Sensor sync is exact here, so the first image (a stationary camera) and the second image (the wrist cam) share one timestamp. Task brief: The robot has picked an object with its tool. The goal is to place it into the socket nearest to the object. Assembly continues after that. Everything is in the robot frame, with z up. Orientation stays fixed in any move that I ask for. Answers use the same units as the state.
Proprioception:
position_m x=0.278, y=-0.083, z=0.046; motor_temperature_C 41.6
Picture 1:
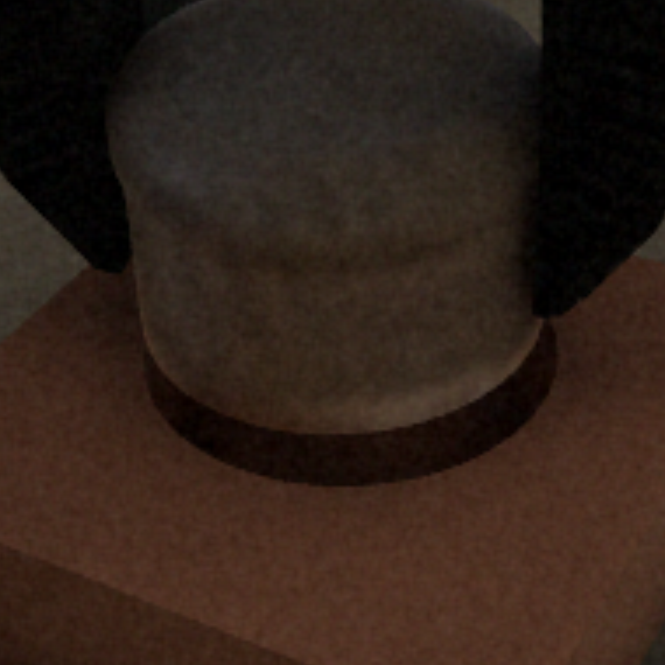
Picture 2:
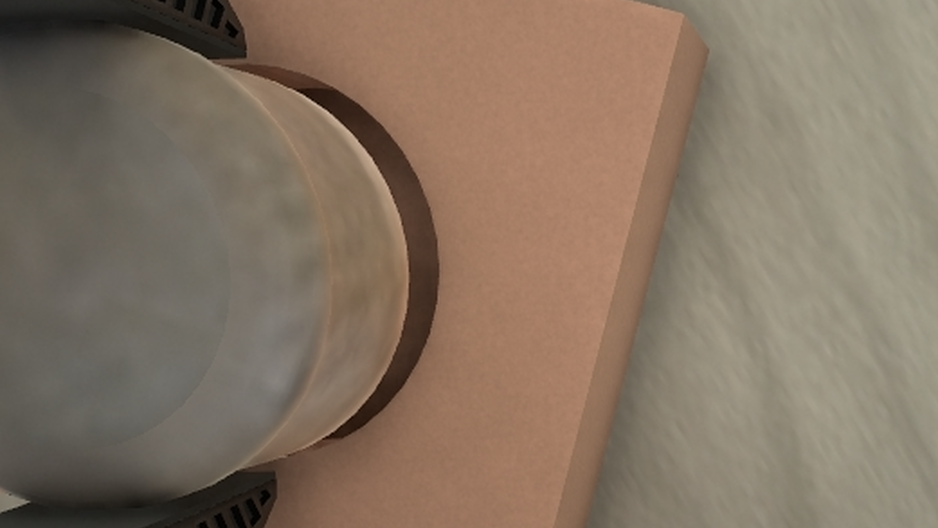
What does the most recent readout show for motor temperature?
41.6 C
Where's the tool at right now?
x=0.278, y=-0.083, z=0.046
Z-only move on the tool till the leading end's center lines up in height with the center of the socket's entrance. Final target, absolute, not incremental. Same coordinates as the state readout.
x=0.278, y=-0.083, z=0.038
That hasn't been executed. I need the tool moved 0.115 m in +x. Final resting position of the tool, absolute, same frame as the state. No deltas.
x=0.393, y=-0.083, z=0.046
